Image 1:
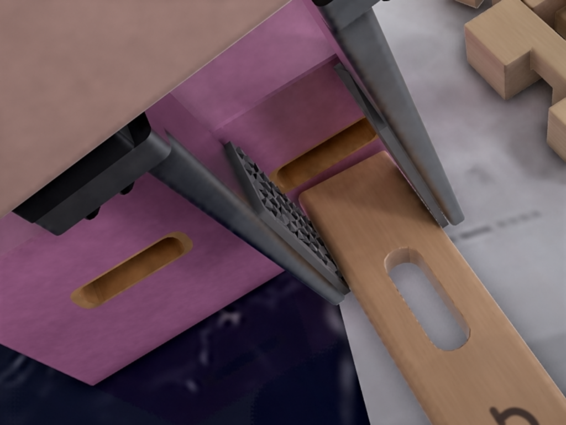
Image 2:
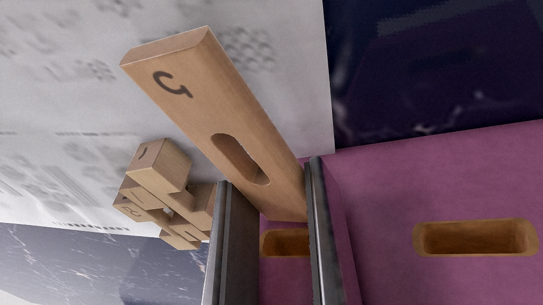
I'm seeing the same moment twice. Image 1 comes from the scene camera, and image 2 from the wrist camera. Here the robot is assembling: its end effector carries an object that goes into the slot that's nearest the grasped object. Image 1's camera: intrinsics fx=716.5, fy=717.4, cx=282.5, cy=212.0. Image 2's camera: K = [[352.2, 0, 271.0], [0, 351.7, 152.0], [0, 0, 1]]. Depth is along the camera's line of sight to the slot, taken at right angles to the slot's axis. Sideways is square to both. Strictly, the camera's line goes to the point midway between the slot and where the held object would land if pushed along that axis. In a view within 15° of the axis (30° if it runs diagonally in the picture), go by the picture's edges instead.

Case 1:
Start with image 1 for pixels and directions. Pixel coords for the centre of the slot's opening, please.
[327, 153]

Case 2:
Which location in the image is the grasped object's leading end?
[343, 179]

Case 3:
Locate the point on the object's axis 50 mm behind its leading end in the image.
[436, 319]

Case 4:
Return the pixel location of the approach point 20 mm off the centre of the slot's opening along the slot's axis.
[362, 206]

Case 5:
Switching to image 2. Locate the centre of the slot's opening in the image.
[296, 242]

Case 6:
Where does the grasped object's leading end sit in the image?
[296, 212]

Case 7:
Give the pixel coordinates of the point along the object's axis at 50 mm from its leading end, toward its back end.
[239, 142]

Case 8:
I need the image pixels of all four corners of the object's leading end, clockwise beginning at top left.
[270, 202], [330, 204], [326, 224], [264, 220]

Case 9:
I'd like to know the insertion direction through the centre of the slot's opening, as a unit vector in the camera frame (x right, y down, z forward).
[0.43, 0.60, 0.67]

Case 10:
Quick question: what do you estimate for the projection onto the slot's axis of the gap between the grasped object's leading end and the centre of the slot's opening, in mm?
2 mm

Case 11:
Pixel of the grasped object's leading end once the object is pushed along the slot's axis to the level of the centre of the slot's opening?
[298, 215]

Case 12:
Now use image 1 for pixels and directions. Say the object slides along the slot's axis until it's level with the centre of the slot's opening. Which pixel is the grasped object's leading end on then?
[340, 174]

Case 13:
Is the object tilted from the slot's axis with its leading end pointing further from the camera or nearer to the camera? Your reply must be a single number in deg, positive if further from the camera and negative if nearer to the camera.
1

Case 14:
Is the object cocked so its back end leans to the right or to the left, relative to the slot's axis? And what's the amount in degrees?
0 degrees

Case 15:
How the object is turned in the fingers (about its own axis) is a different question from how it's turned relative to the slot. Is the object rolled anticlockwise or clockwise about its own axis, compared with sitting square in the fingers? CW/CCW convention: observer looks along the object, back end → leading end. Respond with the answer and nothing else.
Clockwise

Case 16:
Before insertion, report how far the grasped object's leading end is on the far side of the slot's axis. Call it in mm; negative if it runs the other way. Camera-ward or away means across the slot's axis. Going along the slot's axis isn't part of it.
13

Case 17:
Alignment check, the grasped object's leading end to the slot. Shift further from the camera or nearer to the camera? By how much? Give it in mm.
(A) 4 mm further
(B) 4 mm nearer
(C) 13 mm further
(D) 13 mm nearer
D

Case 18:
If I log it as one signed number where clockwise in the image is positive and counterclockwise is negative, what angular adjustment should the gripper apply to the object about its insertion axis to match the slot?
-6°

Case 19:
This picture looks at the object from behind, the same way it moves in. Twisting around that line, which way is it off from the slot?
Clockwise.

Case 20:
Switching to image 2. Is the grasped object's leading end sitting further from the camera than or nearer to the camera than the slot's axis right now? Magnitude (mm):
Further, 10 mm

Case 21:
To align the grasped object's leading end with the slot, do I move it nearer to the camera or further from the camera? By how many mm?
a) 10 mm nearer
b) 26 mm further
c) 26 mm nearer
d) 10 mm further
a

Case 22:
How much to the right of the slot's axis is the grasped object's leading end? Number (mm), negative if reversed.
8

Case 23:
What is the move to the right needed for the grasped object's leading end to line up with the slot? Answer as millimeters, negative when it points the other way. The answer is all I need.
-8
